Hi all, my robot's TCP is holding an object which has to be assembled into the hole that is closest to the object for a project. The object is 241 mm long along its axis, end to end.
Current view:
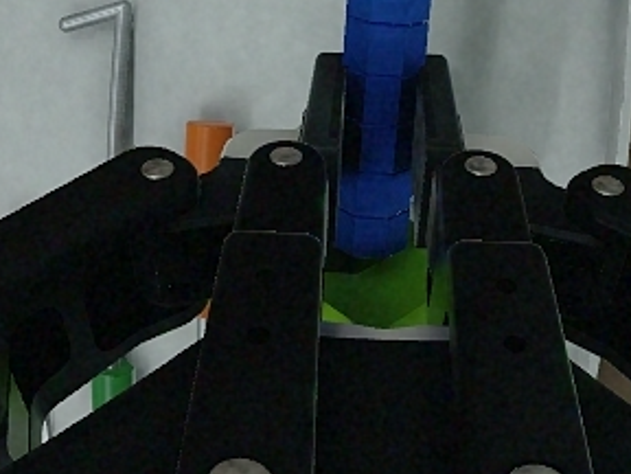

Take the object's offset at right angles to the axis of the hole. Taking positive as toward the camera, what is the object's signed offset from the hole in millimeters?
-1 mm

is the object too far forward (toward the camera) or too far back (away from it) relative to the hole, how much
too far back, 1 mm

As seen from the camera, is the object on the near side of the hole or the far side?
far

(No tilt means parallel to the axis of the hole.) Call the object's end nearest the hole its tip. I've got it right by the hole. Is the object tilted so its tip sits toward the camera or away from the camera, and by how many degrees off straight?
Tip toward the camera, 4.0°

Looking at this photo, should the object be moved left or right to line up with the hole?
It should be moved left.

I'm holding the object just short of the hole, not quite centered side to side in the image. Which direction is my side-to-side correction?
Leftward.

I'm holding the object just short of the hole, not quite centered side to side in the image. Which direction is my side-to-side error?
Rightward.
